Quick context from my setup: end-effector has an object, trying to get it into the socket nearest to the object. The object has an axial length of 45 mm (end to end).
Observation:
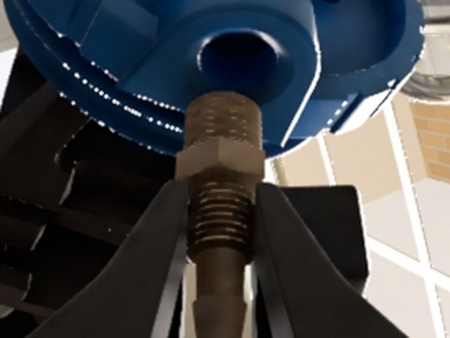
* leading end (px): (223, 113)
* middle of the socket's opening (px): (237, 70)
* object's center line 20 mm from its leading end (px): (221, 209)
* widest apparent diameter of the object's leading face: 75 px
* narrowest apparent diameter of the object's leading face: 48 px
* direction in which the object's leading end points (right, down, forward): [0.03, -0.70, 0.71]
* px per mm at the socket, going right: 5.9
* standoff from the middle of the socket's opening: 1.7 mm
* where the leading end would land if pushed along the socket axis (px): (223, 107)
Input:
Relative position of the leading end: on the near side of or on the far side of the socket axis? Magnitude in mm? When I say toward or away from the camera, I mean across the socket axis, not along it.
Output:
9.1 mm to the far side
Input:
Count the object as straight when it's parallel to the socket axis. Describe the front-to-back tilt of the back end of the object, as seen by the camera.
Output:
Leaning away from the camera
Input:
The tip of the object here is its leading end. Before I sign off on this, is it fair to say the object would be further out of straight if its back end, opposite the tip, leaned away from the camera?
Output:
Yes
